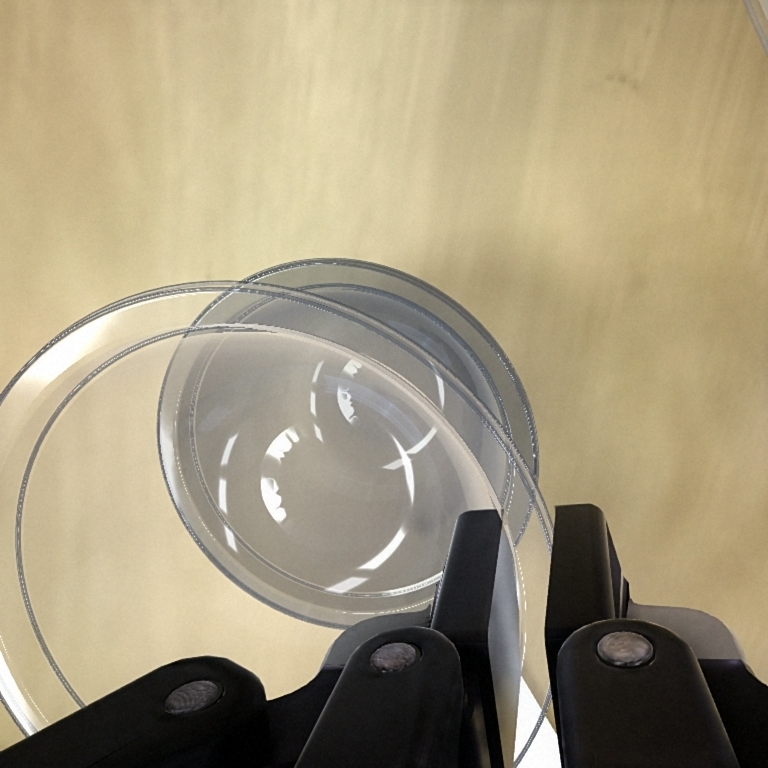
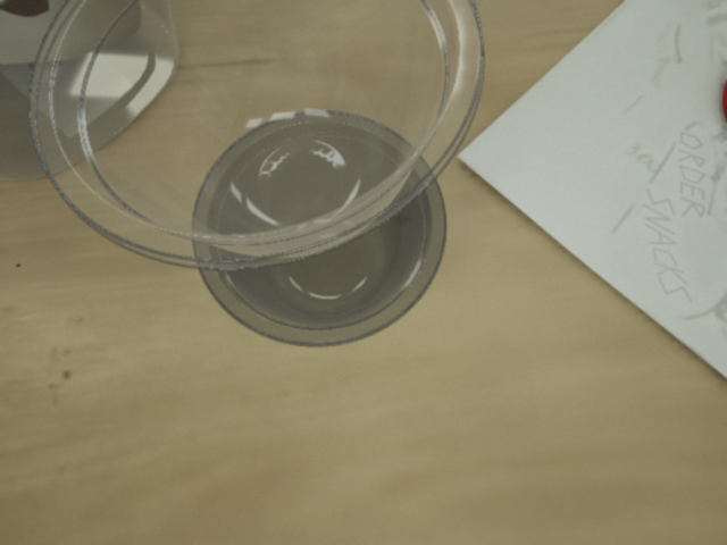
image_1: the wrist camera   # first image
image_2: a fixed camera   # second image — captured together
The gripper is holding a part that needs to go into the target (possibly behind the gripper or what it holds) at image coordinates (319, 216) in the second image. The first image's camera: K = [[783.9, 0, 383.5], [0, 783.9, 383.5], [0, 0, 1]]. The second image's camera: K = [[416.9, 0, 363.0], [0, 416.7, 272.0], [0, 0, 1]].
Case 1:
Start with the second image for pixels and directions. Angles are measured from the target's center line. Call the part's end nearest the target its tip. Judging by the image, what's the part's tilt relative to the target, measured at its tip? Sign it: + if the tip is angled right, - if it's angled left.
4°
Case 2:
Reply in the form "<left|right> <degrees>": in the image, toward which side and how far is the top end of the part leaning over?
left 4
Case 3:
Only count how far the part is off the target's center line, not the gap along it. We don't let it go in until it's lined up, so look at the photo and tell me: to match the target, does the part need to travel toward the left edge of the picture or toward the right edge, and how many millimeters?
Toward the right edge, 2.7 mm
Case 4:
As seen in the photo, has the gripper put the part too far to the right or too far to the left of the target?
It has put it too far to the left.
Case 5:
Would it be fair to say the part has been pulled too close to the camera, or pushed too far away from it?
pushed
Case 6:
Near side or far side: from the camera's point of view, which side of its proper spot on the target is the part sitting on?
Far side
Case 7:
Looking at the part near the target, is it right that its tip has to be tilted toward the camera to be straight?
No
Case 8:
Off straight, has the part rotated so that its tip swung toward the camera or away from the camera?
Toward the camera
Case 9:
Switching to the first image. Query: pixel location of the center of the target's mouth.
(336, 459)
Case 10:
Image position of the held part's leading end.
(327, 485)
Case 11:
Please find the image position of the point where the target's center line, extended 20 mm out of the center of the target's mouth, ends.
(310, 492)
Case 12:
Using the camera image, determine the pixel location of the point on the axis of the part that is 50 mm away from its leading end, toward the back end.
(245, 593)
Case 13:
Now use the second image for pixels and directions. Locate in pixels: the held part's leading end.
(303, 180)
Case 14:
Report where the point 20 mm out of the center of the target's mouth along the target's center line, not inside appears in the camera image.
(314, 191)
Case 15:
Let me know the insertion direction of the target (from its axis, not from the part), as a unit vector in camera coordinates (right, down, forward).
[-0.01, 0.29, 0.96]
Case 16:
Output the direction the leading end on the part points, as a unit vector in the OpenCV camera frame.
[0.07, 0.31, 0.95]
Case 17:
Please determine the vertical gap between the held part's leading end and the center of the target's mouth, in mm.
21.4 mm
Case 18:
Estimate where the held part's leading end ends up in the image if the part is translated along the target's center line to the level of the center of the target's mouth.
(310, 208)
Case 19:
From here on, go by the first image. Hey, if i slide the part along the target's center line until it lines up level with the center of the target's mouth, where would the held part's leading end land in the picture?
(353, 450)
